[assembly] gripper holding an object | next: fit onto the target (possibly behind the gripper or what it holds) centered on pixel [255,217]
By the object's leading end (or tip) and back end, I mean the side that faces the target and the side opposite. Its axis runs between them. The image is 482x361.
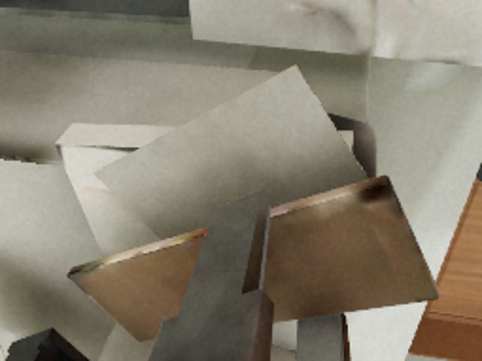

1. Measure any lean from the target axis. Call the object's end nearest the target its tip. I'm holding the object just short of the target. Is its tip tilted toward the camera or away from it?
Away from the camera.

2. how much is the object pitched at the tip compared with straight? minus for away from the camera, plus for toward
-3°

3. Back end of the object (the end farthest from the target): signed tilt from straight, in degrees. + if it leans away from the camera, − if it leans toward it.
-3°

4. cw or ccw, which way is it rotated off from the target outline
cw

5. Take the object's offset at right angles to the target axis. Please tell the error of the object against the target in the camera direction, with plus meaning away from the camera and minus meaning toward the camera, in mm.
+9.9 mm

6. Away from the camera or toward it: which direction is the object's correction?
Toward the camera.

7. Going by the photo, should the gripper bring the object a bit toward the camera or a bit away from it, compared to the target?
A bit toward the camera, 9.9 mm.

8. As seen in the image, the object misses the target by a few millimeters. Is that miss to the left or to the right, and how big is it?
To the left, 1.3 mm

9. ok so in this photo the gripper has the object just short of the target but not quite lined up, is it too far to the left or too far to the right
too far to the left
